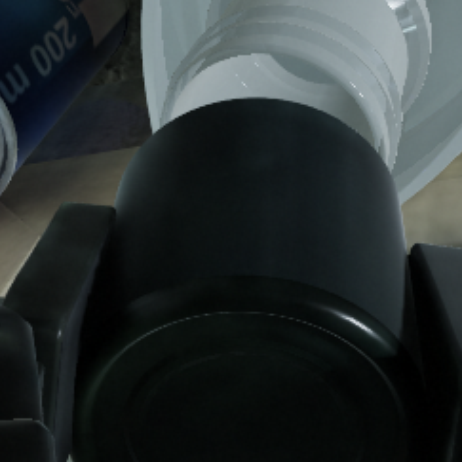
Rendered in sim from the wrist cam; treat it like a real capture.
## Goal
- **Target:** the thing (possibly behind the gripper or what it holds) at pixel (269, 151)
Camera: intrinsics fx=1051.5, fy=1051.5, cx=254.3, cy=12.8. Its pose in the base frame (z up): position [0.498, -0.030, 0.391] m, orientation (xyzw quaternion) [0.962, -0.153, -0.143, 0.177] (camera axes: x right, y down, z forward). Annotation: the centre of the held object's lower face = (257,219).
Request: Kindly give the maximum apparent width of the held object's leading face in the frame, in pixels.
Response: 285
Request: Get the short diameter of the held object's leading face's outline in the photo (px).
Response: 234
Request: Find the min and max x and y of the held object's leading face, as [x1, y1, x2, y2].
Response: [115, 95, 400, 330]
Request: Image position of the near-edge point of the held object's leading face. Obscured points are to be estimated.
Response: (304,101)
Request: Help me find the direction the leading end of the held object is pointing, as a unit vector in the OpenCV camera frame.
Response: [0.04, -0.41, 0.91]
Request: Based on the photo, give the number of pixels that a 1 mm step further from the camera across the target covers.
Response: 5.7
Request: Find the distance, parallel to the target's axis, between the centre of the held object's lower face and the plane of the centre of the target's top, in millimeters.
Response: 6.4 mm
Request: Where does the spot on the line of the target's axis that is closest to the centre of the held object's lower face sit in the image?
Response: (259,173)
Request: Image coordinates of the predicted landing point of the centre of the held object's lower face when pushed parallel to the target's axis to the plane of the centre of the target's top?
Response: (266,195)
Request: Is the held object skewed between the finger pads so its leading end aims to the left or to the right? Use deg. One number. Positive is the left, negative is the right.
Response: -0.1
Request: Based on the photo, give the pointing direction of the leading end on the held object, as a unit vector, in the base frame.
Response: [-0.16, 0.08, -0.98]
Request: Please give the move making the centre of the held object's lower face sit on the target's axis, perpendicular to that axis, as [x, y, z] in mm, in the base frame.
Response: [3.0, 7.2, 0.0]
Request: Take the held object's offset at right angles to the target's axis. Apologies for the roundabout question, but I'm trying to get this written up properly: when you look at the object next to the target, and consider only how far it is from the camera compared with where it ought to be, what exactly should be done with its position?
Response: Move it closer to the camera
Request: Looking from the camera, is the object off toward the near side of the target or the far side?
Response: Far side
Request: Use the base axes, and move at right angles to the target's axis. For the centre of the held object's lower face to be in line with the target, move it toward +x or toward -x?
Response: +x
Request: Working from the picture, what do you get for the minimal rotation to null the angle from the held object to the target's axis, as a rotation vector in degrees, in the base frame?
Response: [-5, -9, 0]
